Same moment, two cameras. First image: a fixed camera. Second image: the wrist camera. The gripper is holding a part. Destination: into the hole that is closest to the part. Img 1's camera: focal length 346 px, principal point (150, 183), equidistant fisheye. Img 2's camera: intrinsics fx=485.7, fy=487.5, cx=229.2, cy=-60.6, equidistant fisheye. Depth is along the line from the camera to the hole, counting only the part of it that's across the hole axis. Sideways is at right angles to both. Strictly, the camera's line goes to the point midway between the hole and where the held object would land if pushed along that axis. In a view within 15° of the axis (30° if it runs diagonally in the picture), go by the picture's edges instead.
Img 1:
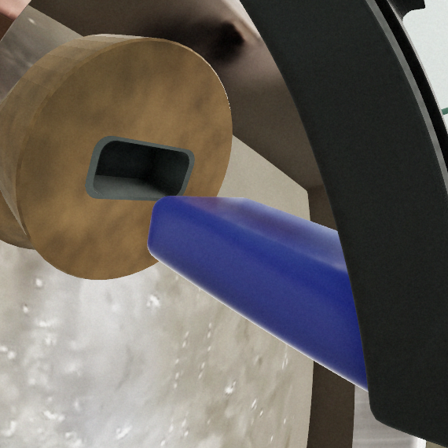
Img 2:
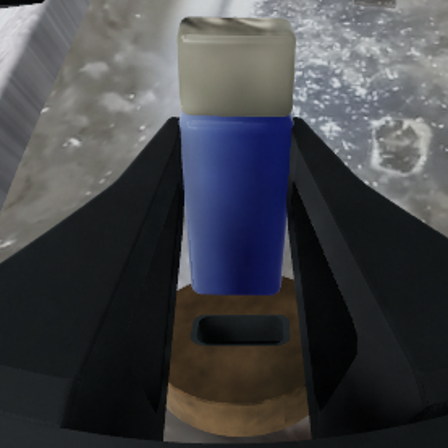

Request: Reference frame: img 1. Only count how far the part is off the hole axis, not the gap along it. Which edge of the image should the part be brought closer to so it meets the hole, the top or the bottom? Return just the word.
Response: top
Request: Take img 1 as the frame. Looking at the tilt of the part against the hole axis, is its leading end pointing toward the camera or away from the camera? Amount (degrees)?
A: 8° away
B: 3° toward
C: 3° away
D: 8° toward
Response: A
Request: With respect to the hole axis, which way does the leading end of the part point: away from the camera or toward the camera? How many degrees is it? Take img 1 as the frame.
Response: 8° away
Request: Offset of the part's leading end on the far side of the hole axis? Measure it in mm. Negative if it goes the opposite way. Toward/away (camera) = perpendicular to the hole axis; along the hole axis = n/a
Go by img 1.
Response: 1.4
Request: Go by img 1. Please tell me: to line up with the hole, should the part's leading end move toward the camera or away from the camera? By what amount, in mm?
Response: 1.4 mm toward
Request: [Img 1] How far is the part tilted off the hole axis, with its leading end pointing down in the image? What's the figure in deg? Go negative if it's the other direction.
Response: 6
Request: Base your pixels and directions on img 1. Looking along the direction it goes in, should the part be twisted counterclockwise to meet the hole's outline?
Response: No.
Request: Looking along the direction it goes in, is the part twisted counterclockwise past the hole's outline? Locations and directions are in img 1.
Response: Yes.
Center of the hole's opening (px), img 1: (145, 172)
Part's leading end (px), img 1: (196, 221)
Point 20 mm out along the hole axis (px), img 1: (211, 213)
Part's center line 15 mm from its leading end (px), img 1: (258, 251)
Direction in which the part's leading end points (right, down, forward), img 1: [-0.56, -0.24, 0.80]
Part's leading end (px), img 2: (235, 284)
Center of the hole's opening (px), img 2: (240, 330)
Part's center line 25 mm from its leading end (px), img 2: (237, 225)
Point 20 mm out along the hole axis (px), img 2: (235, 284)
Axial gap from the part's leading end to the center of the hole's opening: 17.2 mm
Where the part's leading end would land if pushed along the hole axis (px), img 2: (239, 323)
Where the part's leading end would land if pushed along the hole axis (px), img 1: (142, 185)
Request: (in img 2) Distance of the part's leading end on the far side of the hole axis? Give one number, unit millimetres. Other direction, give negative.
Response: 3.1
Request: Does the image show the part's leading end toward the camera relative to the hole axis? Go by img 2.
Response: No
